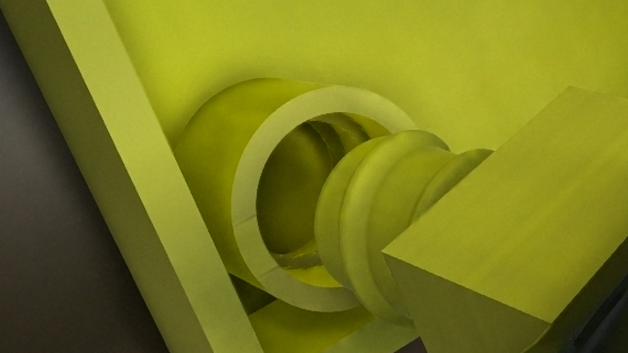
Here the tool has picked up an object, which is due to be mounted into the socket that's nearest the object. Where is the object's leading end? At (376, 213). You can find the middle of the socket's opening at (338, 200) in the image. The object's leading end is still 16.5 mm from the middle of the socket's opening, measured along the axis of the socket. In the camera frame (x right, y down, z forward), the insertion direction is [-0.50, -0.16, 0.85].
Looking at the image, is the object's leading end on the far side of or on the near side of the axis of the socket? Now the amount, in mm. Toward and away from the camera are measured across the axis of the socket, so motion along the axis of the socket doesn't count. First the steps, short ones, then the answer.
Leading end at (376, 213), socket at (338, 200)
Gap along the axis ≈ 16.5 mm
Pushed straight in, it lands at (321, 195)
Its miss has a component of 17.9 px to the near side
Scale that way ≈ 6.41 px/mm
Offset = 17.9 / 6.41 = 2.8 mm
Answer: Near side, 2.8 mm
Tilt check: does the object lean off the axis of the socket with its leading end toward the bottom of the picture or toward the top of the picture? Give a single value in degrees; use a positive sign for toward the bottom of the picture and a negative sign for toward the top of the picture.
-3
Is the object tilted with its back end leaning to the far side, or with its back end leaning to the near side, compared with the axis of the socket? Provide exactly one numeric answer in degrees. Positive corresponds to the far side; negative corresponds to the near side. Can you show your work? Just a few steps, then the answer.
Leading end at (376, 213)
30 mm back along its center line: (550, 281)
If it were straight, that would be at (510, 254)
The difference has a component of 51.3 px to the far side
At about 7.46 px/mm, that's 51.3 / 7.46 = 6.9 mm
Its back end leans asin(6.9 / 30) = 13° that way, so its leading end points to the near side
Answer: +13
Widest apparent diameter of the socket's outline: 177 px
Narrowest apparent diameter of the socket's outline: 157 px
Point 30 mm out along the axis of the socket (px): (450, 235)
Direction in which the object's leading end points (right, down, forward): [-0.66, -0.26, 0.71]
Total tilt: 14°
